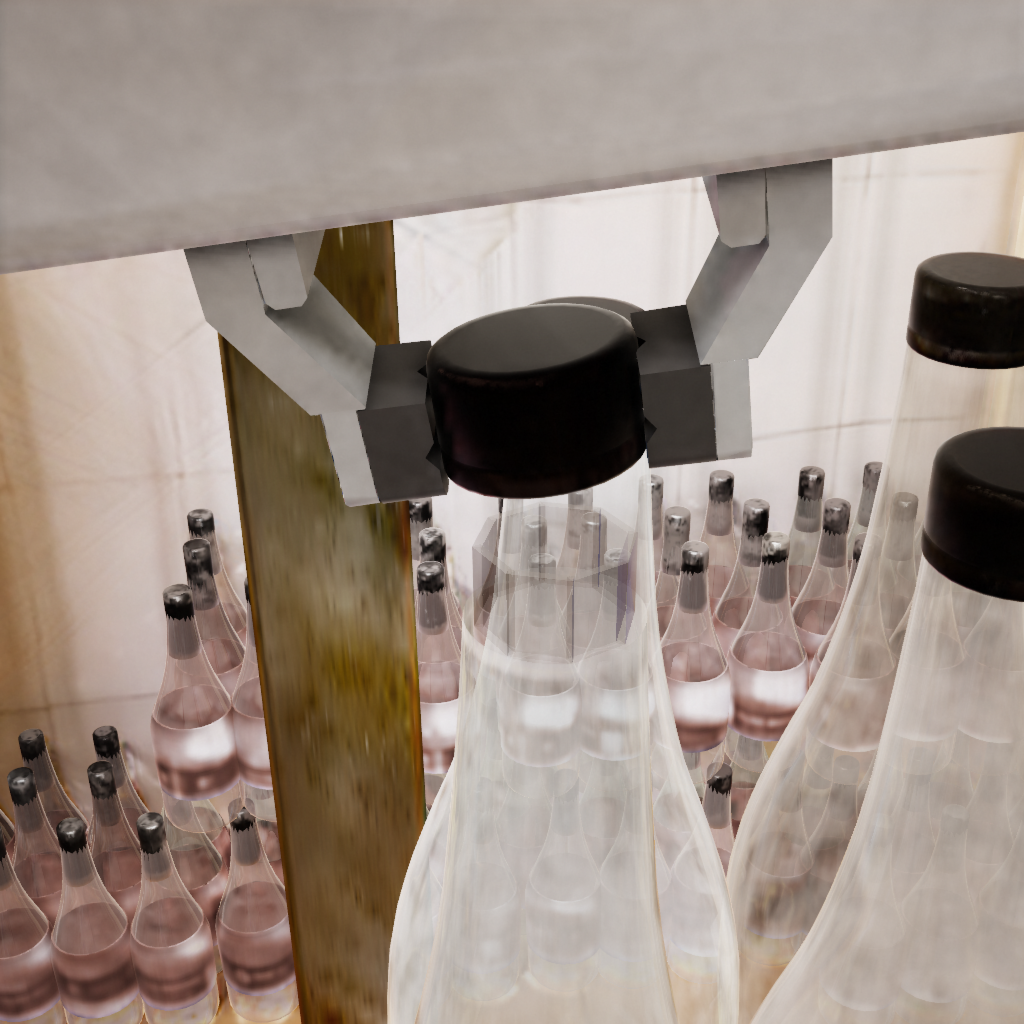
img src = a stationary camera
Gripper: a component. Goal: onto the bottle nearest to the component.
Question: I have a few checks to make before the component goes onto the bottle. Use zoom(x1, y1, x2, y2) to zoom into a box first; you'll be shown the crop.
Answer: zoom(300, 300, 700, 700)
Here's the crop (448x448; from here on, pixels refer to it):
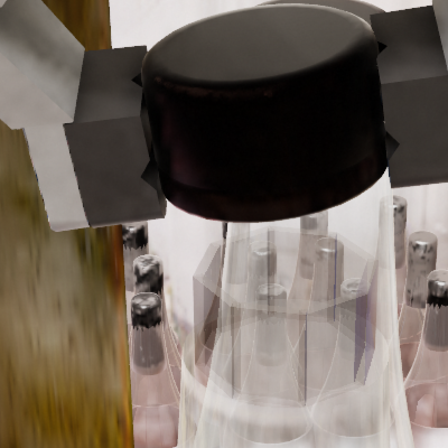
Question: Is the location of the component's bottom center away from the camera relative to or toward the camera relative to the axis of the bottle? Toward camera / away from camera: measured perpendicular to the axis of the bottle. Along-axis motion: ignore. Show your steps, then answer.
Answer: Bottom at (274, 169), bottle at (286, 267)
Gap along the axis ≈ 12.0 mm
Pushed straight on, it lands at (274, 251)
Its miss has a component of 16.3 px away from the camera
Scale that way ≈ 3.6 px/mm
Offset = 16.3 / 3.6 = 4.5 mm
Answer: Away
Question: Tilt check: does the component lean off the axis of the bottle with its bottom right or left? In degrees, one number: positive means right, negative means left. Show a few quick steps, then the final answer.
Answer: Bottom at (274, 169)
10 mm back along its center line: (264, 98)
If it were straight, that would be at (274, 97)
The difference has a component of 10.2 px left
At about 7.92 px/mm, that's 10.2 / 7.92 = 1.3 mm
Its top leans asin(1.3 / 10) = 7° that way, so its bottom points right
Answer: 7
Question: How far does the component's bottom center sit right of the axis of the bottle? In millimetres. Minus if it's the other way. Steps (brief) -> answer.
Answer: Bottom at (274, 169), bottle at (286, 267)
Gap along the axis ≈ 12.0 mm
Pushed straight on, it lands at (274, 251)
Its miss has a component of 12.2 px left
Scale that way ≈ 7.6 px/mm
Offset = 12.2 / 7.6 = 1.6 mm
Answer: -1.6
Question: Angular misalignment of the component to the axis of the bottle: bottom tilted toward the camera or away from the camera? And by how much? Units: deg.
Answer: 0°
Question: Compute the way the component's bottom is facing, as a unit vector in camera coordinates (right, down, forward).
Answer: [0.14, 0.88, 0.46]
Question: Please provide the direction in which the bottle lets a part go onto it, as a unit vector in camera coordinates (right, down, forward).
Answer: [0.01, 0.89, 0.46]
